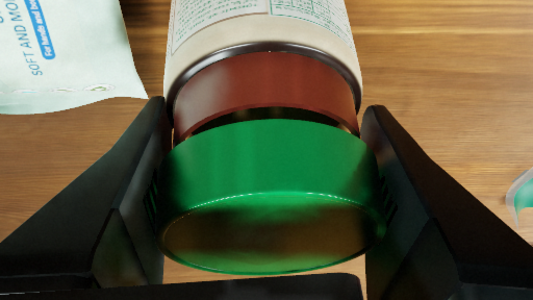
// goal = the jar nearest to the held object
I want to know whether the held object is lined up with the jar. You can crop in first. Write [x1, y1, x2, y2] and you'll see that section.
[90, 0, 390, 300]
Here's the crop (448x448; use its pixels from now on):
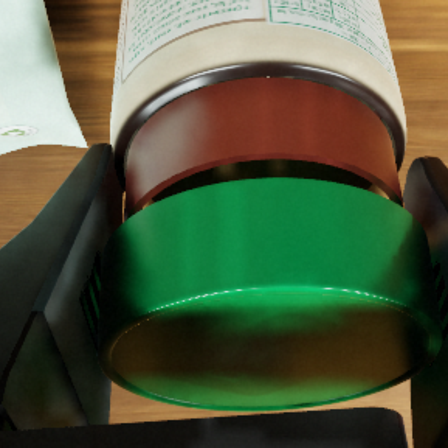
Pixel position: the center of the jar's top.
[265, 242]
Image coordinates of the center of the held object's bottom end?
[265, 268]
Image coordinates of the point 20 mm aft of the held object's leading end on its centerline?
[270, 360]
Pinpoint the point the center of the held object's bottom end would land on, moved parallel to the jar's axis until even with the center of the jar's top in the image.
[264, 248]
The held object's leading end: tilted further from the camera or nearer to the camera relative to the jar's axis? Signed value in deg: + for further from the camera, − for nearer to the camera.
-1.9
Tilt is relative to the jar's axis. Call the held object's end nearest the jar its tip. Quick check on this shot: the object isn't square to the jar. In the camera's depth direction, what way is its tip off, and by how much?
Toward the camera, 1.9°
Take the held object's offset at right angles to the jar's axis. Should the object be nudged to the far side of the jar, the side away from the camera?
No
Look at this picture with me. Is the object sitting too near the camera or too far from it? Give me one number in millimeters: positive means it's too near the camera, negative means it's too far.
-2 mm
